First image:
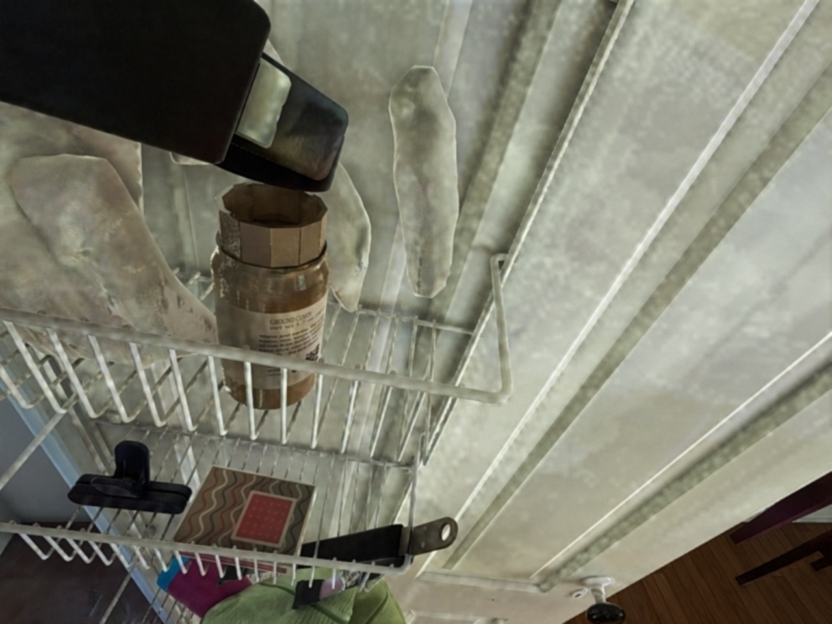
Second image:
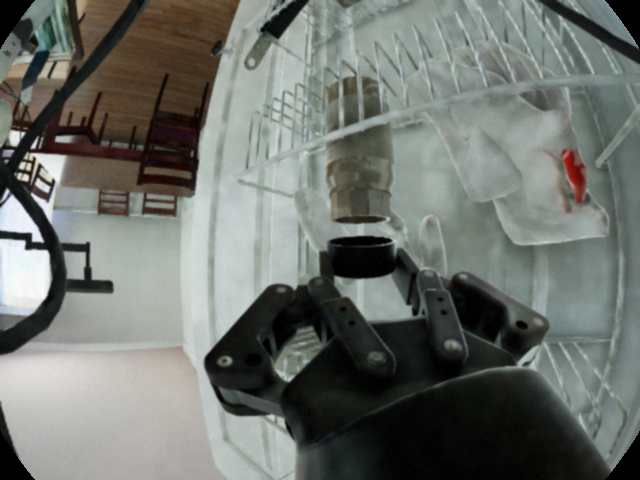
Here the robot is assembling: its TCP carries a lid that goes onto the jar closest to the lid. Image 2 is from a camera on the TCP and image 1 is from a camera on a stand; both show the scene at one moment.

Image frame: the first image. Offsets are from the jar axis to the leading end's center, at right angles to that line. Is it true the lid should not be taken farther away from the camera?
No

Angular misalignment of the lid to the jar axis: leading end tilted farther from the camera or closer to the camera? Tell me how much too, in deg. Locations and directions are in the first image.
8° closer

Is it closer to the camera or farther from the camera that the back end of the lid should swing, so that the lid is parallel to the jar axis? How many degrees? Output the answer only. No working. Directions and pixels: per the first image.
8° closer

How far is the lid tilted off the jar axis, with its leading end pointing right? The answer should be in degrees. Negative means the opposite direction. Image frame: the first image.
-9

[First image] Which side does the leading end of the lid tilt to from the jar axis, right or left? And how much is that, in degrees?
9° left

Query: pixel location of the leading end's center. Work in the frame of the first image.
[267, 167]

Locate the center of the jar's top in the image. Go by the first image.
[273, 202]

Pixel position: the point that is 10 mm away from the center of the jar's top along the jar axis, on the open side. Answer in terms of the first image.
[273, 176]

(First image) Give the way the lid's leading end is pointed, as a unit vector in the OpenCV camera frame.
[-0.33, 0.84, 0.43]

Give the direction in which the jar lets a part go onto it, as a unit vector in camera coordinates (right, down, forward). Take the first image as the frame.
[-0.23, 0.76, 0.60]

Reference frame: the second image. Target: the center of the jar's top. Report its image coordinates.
[360, 220]

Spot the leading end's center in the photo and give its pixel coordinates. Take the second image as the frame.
[361, 240]

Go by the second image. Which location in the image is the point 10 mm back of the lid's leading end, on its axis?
[361, 256]

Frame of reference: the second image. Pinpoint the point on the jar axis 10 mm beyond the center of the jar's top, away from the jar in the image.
[361, 235]

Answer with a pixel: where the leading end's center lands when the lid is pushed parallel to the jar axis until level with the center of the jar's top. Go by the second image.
[360, 219]

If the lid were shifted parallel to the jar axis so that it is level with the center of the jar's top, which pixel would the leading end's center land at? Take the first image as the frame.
[267, 203]
